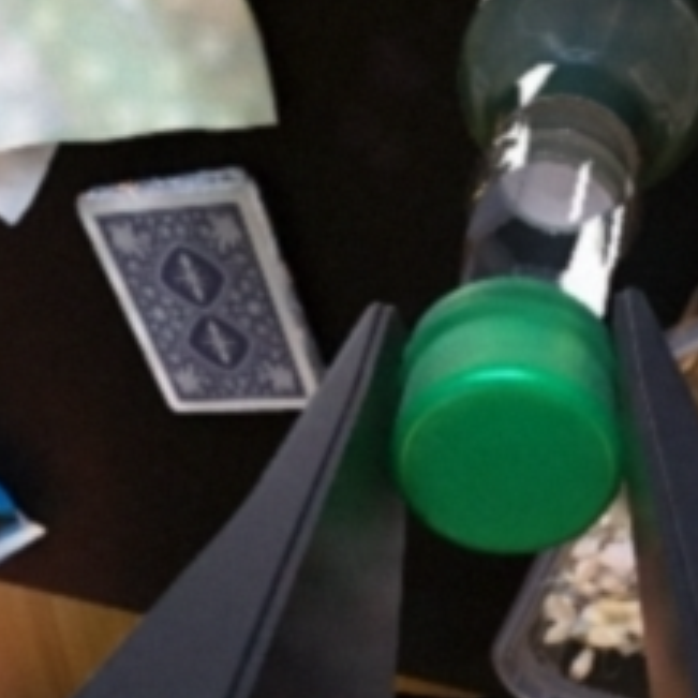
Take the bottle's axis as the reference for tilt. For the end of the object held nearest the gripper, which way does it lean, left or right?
right
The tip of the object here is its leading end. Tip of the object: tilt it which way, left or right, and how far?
6° to the right
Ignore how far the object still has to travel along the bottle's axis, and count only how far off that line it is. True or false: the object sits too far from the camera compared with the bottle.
True
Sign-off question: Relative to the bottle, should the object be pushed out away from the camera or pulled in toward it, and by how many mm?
In toward the camera, 2.3 mm
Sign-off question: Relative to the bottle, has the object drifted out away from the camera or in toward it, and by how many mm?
Out away from the camera, 2.3 mm
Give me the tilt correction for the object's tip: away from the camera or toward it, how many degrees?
Toward the camera, 7°
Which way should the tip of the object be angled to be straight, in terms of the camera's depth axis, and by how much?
Toward the camera, 7°
